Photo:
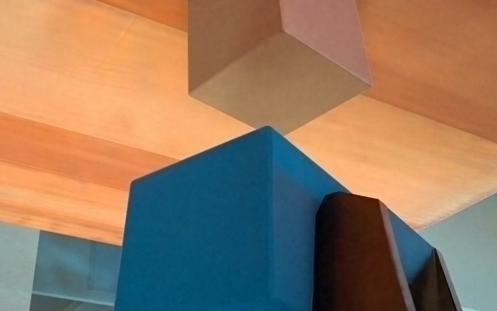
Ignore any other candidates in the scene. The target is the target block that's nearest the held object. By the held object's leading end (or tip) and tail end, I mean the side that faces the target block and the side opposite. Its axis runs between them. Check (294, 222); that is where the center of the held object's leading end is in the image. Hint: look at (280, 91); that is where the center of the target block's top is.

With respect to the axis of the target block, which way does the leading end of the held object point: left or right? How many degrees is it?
right, 3.4°
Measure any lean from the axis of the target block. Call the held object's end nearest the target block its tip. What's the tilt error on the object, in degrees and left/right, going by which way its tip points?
3.4° right
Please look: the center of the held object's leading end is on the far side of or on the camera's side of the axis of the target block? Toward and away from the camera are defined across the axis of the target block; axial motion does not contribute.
camera's side
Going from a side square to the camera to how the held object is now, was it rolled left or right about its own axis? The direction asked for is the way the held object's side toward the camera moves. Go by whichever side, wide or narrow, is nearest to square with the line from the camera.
left
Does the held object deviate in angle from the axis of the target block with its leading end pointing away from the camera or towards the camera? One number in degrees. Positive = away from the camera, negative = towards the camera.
2.7
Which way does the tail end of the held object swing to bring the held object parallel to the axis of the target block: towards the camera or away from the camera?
away
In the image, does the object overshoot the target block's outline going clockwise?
Yes.
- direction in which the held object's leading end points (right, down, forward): [0.06, -0.80, 0.60]
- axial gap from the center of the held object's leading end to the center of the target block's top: 31.8 mm
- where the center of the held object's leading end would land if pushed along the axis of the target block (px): (279, 88)
